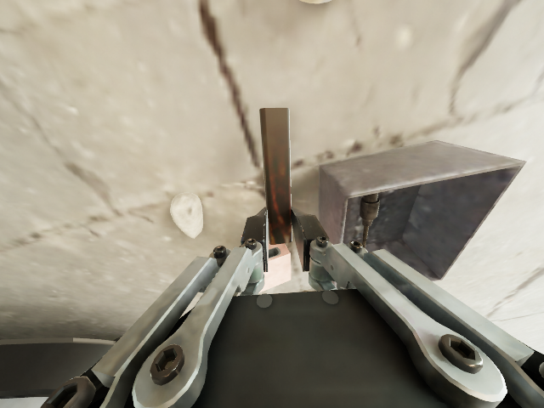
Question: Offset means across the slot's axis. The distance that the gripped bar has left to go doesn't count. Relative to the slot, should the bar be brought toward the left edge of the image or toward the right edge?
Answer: It should be brought toward the left edge.
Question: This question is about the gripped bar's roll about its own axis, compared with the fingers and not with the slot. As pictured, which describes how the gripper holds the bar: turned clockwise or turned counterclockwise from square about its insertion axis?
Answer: It's held turned counterclockwise from square.
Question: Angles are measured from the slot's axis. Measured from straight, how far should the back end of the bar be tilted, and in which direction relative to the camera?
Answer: 15°, toward the camera
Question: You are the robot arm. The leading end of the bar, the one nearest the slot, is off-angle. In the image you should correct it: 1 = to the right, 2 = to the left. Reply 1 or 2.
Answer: 1
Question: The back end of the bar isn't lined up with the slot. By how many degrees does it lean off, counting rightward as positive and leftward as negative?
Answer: +2°
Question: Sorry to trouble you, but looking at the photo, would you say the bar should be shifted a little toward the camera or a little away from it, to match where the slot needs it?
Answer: away
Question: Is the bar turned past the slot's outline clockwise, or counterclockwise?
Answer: clockwise
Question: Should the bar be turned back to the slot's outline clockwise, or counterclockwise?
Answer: counterclockwise
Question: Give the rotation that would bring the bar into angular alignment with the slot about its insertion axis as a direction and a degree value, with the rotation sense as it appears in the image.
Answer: anticlockwise 10 deg
